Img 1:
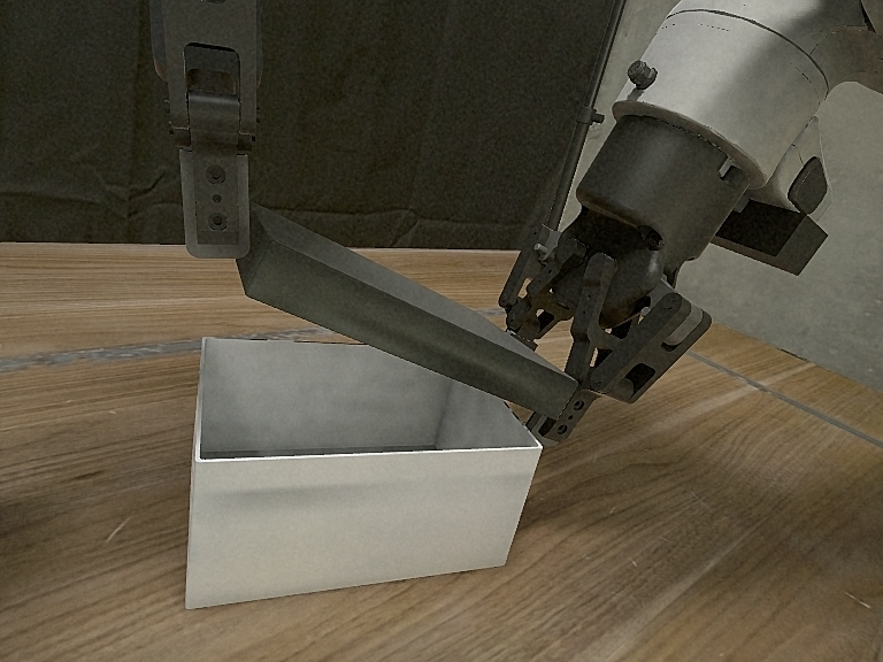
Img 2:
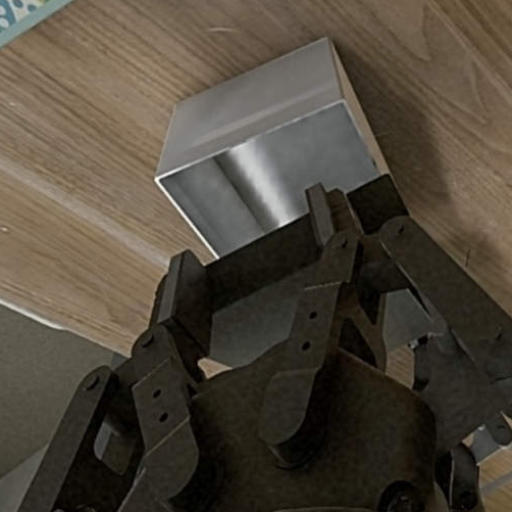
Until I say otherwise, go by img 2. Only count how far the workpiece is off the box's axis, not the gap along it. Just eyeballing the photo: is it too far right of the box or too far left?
It's too far right.
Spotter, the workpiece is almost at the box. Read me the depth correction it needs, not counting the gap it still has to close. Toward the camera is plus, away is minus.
+5.6 mm
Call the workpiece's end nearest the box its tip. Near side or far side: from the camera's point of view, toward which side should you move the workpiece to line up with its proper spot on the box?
Near side
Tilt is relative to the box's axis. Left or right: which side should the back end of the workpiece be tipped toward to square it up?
Left
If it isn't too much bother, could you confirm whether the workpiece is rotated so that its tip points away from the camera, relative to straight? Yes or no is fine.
No
